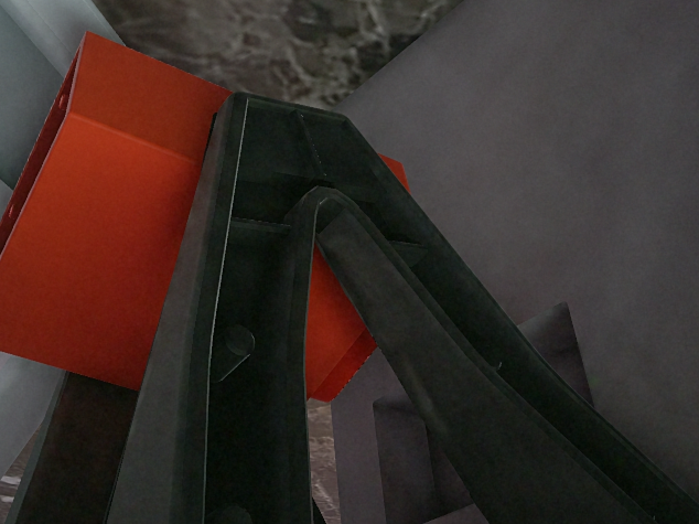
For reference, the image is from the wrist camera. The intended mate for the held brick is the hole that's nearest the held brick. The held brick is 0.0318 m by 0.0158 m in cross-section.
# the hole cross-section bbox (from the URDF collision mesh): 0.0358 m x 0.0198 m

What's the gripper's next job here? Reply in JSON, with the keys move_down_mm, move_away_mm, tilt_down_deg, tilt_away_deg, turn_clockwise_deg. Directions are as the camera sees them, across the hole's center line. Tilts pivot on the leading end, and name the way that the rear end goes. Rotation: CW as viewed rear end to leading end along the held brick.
{"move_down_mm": 9.1, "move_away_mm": 0.1, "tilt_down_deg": 0, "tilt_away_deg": -13, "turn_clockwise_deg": 14}
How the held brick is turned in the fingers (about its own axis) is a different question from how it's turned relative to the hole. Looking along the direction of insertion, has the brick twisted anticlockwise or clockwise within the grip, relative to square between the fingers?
anticlockwise
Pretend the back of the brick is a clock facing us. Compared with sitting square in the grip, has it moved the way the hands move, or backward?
It has moved backward, 13.8°.
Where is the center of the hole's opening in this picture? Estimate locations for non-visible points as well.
x=473, y=423
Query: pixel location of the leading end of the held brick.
x=375, y=312
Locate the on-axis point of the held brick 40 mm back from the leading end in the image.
x=51, y=198
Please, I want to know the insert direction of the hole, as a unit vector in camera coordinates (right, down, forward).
[0.77, 0.33, 0.55]
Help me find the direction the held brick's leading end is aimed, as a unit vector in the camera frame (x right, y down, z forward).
[0.87, 0.34, 0.35]
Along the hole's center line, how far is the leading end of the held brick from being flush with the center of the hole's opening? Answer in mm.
22 mm
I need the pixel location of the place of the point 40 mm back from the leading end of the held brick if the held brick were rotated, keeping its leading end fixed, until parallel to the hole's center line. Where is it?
x=73, y=200
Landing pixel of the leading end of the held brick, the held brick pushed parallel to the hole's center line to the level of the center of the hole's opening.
x=494, y=356
